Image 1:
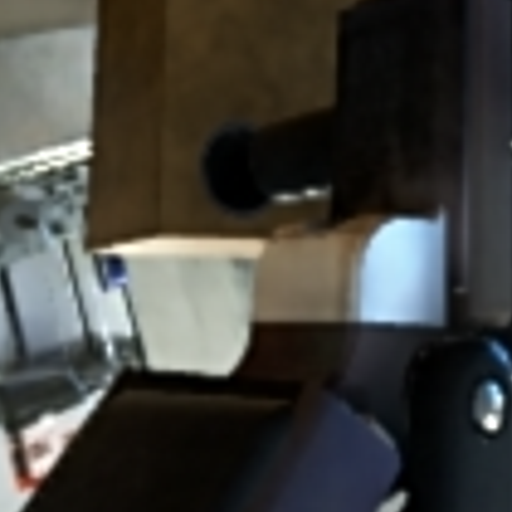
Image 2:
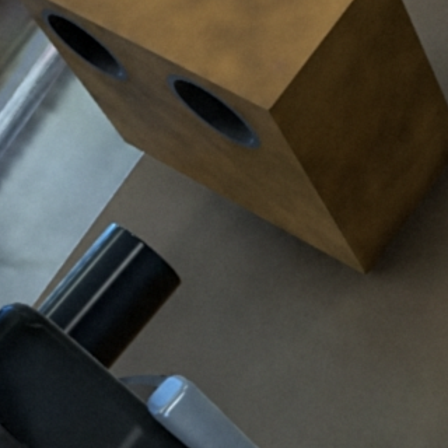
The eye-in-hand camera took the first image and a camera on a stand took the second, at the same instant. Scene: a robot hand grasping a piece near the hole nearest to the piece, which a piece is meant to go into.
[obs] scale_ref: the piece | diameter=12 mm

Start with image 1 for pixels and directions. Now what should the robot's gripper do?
Tilt the piece's back end 2.9° towards the camera, pivoting on its leading end. Shift the piece 7.6 mm away from the camera. Then guide it straight in.
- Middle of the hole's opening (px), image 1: [243, 169]
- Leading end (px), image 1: [282, 160]
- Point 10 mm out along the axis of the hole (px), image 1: [278, 159]
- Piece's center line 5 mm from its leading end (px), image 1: [304, 155]
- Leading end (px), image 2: [147, 252]
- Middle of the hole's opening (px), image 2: [213, 111]
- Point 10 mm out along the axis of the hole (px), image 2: [169, 168]
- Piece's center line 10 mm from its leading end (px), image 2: [97, 311]
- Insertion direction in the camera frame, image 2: [0.60, -0.78, 0.20]
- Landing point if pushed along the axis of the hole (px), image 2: [246, 122]
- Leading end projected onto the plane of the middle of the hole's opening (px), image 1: [203, 182]
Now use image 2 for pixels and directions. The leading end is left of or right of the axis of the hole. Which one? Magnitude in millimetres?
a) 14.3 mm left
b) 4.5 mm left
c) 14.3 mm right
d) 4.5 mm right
d
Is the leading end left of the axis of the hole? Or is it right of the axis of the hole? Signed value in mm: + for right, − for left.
4.5
